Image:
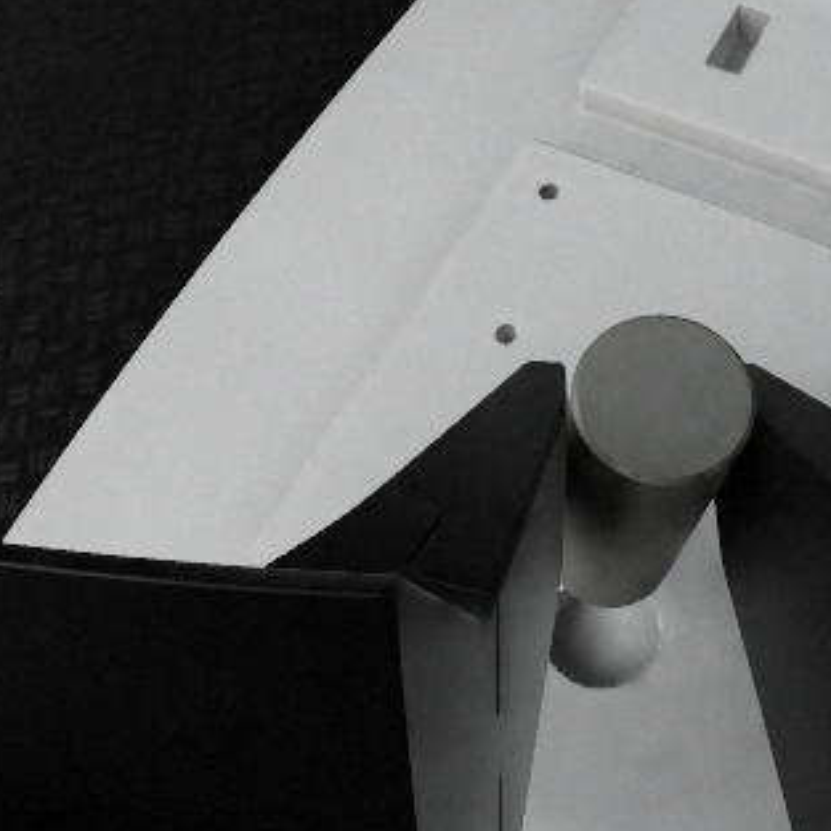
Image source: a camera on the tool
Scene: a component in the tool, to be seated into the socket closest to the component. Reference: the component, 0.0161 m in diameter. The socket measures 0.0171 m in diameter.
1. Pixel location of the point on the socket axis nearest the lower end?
[594, 593]
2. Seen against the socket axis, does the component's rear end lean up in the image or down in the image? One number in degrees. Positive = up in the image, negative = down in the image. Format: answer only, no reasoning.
-2.6
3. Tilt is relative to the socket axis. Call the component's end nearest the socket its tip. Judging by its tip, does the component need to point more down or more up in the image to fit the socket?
down
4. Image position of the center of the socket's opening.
[602, 630]
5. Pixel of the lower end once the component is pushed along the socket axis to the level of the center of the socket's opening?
[615, 591]
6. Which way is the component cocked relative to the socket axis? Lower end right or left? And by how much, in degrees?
left, 7.8°
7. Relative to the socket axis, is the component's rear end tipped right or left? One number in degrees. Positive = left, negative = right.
-7.8
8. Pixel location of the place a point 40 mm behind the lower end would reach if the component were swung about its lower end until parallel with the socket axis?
[592, 419]
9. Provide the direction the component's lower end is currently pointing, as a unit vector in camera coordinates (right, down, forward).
[-0.05, 0.51, 0.86]
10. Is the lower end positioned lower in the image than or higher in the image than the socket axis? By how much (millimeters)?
higher, 6.0 mm
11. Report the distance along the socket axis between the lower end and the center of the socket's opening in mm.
Hard to tell when looking along the axis: roughly 15 to 32 mm. A look from the side would settle it.
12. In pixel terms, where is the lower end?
[609, 548]
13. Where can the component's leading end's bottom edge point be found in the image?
[610, 608]
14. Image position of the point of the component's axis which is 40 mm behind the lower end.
[650, 435]
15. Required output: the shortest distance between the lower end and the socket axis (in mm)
6.3 mm
